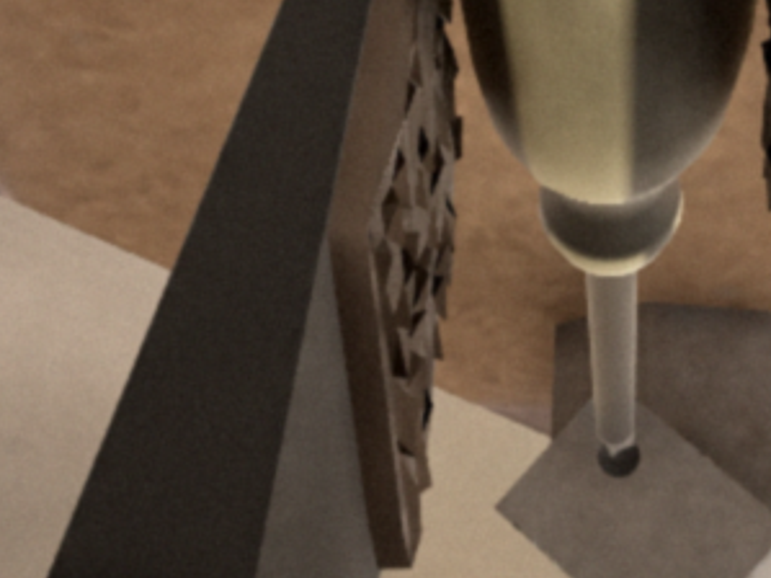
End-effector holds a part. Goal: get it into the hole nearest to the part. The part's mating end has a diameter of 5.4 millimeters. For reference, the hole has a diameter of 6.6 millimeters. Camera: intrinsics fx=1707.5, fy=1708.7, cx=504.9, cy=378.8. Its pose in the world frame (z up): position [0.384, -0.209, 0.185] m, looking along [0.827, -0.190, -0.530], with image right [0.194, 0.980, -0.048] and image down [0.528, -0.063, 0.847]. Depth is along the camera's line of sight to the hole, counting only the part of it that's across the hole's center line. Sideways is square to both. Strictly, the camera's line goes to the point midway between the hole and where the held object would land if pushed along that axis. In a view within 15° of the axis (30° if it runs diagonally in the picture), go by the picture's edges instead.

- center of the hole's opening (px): (618, 456)
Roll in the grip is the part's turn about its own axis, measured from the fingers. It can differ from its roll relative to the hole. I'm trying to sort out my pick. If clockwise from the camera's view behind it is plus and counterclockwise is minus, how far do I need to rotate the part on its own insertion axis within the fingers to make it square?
31.3°
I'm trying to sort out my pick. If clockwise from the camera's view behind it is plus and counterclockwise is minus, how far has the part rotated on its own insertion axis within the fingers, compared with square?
-31.3°
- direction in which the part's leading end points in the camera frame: [0.07, 0.27, 0.96]
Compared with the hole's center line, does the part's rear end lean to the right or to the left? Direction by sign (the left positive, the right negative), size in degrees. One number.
-6.8
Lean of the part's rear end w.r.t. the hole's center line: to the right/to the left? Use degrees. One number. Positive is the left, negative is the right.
-6.8
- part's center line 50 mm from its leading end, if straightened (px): (558, 354)
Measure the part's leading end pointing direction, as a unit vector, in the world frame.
[0.95, -0.13, -0.28]
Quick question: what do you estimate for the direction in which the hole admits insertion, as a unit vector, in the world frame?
[0.96, 0.00, -0.28]
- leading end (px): (615, 448)
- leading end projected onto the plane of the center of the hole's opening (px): (621, 459)
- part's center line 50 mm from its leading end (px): (613, 351)
